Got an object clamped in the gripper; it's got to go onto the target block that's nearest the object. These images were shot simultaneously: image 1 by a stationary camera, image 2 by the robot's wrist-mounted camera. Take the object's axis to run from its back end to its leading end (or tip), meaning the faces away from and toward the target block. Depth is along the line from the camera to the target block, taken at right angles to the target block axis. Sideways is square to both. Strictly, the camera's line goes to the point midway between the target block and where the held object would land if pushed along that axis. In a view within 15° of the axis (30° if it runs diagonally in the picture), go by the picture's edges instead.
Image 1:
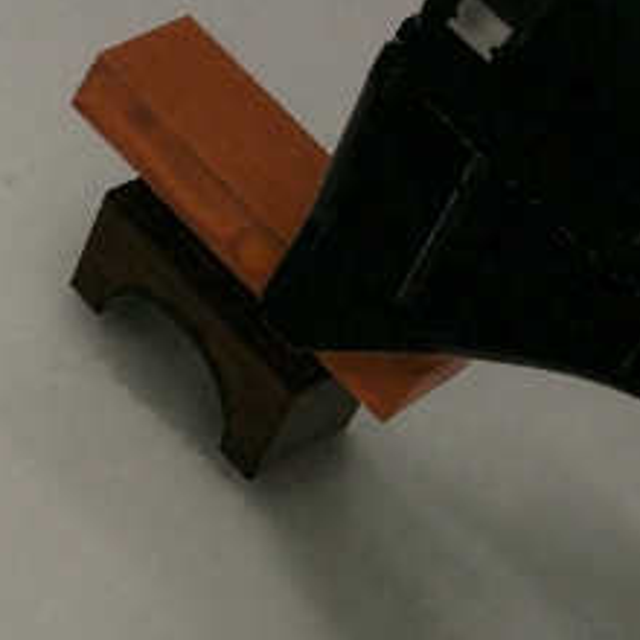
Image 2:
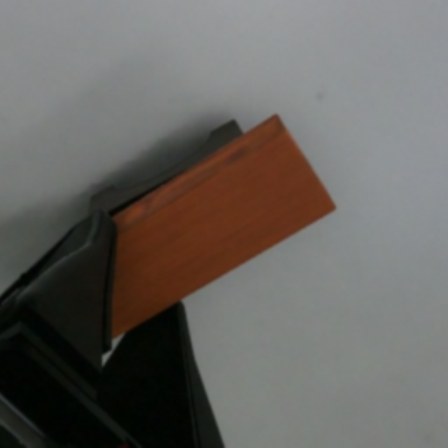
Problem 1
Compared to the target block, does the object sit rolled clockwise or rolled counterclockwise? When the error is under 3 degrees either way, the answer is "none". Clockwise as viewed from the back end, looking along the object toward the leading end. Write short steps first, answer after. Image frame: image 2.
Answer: Across its leading end, its midline runs from x=62, y=297 to x=301, y=150
Matched to the target block, that would run from x=53, y=287 to x=308, y=162
So it's rolled about 6° counterclockwise
=> counterclockwise
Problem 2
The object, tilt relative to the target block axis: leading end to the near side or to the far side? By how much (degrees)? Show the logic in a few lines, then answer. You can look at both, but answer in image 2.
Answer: Leading end at x=176, y=227
10 mm back along its center line: x=177, y=244
If it were straight, that would be at x=177, y=239
The difference has a component of 4.9 px to the far side
At about 3.17 px/mm, that's 4.9 / 3.17 = 1.5 mm
Its back end leans asin(1.5 / 10) = 9° that way, so its leading end points to the near side
=> 9 degrees to the near side
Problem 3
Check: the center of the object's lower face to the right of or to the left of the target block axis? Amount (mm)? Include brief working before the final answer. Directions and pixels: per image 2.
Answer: Leading end at x=176, y=227, target block at x=185, y=219
Gap along the axis ≈ 12.1 mm
Pushed straight on, it lands at x=174, y=213
Its miss has a component of 10.3 px left
Scale that way ≈ 3.1 px/mm
Offset = 10.3 / 3.1 = 3.3 mm
=> 3.3 mm left
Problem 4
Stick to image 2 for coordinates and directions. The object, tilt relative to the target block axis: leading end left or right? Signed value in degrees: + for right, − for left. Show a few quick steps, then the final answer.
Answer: Leading end at x=176, y=227
10 mm back along its center line: x=177, y=244
If it were straight, that would be at x=177, y=239
The difference has a component of 0.8 px left
At about 3.43 px/mm, that's 0.8 / 3.43 = 0.2 mm
Its back end leans asin(0.2 / 10) = 1° that way, so its leading end points right
=> 1
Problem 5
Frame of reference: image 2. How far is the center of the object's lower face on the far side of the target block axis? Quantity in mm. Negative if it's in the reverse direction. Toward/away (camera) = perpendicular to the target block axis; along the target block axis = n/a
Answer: -2.6
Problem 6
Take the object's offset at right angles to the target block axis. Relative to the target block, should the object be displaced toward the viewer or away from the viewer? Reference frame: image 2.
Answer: Away from the viewer
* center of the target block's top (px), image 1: x=251, y=264
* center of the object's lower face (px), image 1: x=265, y=237
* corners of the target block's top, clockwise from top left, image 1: x=102, y=189, x=209, y=142, x=401, y=340, x=295, y=396
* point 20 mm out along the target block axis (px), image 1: x=283, y=196
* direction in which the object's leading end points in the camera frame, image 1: [-0.37, 0.57, 0.73]
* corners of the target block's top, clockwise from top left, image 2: x=82, y=224, x=247, y=136, x=288, y=214, x=128, y=297
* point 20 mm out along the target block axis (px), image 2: x=189, y=243
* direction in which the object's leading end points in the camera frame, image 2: [-0.04, -0.46, 0.89]
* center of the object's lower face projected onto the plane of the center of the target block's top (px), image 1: x=245, y=278
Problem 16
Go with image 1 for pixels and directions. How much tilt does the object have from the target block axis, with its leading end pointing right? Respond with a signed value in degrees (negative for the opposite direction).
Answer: -8
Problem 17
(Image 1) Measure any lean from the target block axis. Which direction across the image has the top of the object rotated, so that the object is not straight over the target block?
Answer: Right
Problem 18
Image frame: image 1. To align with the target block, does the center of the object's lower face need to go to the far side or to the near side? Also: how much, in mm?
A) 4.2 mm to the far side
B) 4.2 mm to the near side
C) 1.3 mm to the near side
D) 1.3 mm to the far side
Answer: A
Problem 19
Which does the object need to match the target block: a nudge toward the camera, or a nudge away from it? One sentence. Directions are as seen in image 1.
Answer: It needs a nudge away from the camera.
